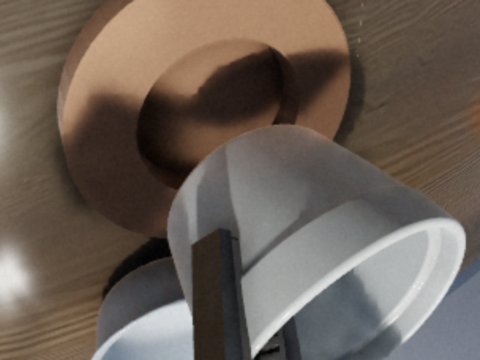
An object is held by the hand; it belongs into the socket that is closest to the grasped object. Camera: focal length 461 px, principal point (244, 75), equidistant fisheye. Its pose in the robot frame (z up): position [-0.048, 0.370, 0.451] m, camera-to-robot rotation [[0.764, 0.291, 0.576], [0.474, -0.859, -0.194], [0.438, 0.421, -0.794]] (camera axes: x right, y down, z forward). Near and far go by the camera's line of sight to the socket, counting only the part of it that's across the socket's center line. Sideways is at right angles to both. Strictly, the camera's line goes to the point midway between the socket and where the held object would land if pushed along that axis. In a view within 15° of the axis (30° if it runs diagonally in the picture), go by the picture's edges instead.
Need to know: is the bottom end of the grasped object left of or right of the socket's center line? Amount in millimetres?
10.0 mm left

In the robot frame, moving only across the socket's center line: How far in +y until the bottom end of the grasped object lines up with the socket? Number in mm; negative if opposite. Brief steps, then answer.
Move right ≈ 10.0 mm, along [0.50, 0.86, 0.00]
Move away from the camera ≈ -6.3 mm, along [0.86, -0.50, 0.00]
y: 10.0 × 0.86 + -6.3 × -0.5 = 11.8 mm
=> 11.8

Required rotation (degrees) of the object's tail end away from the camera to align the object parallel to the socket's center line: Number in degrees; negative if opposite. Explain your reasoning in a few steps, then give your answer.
If it were straight, the object would be seen about 50° from end-on
It's seen about 50° from end-on
Its tail end leans 50 - 50 = 0°
=> 0

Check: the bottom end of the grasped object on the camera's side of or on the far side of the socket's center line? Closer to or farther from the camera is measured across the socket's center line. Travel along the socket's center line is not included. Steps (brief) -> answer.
Leading end at (254, 203), socket at (223, 122)
Gap along the axis ≈ 41.3 mm
Pushed straight in, it lands at (211, 144)
Its miss has a component of 11.0 px away from the camera
Scale that way ≈ 1.74 px/mm
Offset = 11.0 / 1.74 = 6.3 mm
=> far side

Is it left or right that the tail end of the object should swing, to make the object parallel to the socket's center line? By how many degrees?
1° left

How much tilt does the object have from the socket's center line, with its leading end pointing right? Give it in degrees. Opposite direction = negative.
-1

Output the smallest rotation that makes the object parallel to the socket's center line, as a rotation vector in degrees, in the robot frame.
[1, -1, 0]

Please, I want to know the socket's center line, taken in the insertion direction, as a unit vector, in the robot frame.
[0.00, 0.00, -1.00]

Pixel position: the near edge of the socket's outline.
(178, 59)

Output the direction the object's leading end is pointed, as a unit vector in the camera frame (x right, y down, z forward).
[-0.46, -0.41, 0.79]

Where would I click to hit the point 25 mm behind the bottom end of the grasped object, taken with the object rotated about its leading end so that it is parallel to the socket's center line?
(288, 248)
